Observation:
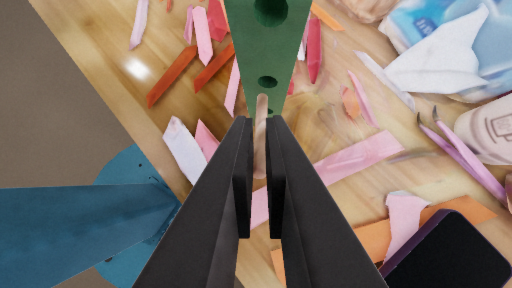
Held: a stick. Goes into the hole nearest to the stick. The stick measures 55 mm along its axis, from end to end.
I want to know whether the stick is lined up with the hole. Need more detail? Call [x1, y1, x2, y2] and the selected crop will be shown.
[210, 50, 310, 150]
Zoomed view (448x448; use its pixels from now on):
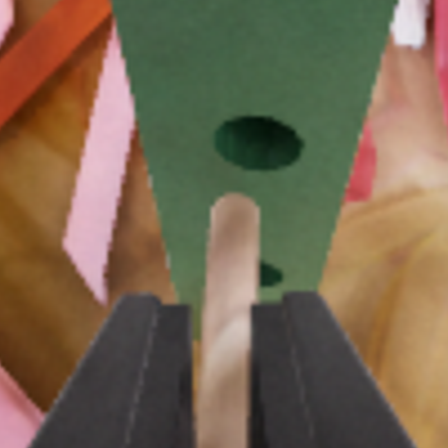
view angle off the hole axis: 56°
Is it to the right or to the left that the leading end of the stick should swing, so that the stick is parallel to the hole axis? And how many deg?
right, 4°
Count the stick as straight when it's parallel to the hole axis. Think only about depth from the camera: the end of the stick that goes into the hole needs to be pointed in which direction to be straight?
Toward the camera
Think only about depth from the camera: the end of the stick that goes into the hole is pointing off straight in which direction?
Away from the camera
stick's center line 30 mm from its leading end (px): (227, 373)
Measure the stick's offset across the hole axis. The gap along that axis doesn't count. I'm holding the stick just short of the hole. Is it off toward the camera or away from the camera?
It's off away from the camera.
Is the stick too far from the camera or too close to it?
Too far from the camera, by 4 mm.
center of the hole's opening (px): (257, 145)
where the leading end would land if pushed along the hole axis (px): (242, 159)
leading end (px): (234, 211)
